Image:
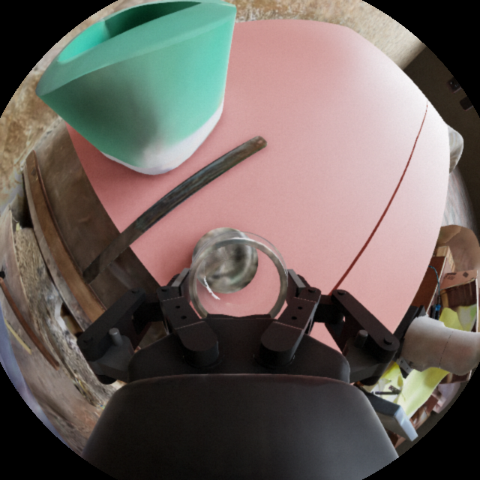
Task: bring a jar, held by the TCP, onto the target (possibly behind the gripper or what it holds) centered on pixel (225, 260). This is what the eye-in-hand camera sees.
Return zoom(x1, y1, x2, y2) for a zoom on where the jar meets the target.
zoom(170, 220, 300, 350)
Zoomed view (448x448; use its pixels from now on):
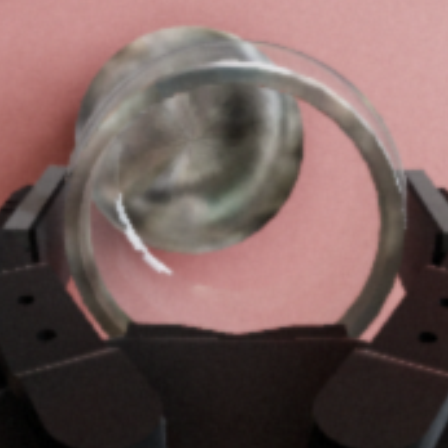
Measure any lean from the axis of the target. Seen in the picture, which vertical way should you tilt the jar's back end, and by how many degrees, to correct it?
Up, 7°
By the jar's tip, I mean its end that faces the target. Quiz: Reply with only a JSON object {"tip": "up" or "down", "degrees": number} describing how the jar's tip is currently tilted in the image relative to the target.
{"tip": "up", "degrees": 7}
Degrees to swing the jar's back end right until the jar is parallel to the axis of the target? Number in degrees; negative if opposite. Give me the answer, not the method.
7
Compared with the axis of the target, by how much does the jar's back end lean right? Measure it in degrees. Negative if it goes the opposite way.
-7
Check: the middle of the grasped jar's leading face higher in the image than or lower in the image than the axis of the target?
lower
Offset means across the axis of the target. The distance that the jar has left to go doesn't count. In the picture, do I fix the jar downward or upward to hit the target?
Fix it upward in the picture.
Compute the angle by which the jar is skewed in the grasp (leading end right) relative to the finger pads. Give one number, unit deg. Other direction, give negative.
1
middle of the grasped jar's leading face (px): x=237, y=178
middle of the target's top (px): x=190, y=139
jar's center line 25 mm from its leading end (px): x=236, y=196
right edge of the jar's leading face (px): x=362, y=178
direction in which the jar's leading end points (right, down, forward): [0.01, -0.02, 1.00]
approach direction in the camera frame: [-0.11, 0.10, 0.99]
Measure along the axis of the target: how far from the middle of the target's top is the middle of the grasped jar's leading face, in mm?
Unclear from nearly end-on: roughly 0 to 10 mm. A side view would help.
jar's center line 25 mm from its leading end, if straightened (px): x=248, y=185
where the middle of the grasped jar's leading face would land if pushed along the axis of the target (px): x=234, y=176
